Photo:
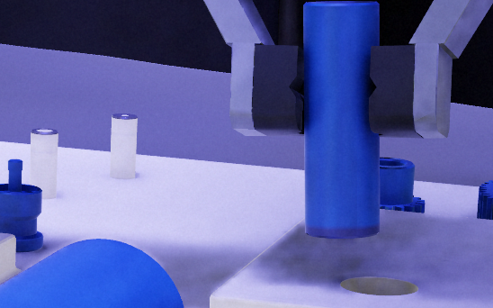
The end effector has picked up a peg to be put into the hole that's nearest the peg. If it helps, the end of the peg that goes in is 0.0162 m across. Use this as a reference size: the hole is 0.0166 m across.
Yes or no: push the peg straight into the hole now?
No. Swing the peg's tail end 3.9 degrees to the right and 4.2 degrees toward the viewer, pivoting on its bottom. Move the peg 8.6 mm to the right and 1.2 mm away from the viewer. Then slide it straight in.
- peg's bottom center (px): (342, 233)
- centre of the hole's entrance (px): (379, 285)
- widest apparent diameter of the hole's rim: 77 px
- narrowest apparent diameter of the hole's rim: 18 px
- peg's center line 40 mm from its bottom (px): (340, 48)
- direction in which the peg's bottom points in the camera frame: [0.01, 0.99, 0.11]
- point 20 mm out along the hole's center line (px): (384, 195)
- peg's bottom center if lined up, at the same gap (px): (382, 235)
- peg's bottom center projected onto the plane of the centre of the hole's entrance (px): (339, 284)
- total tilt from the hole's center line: 5.7 degrees
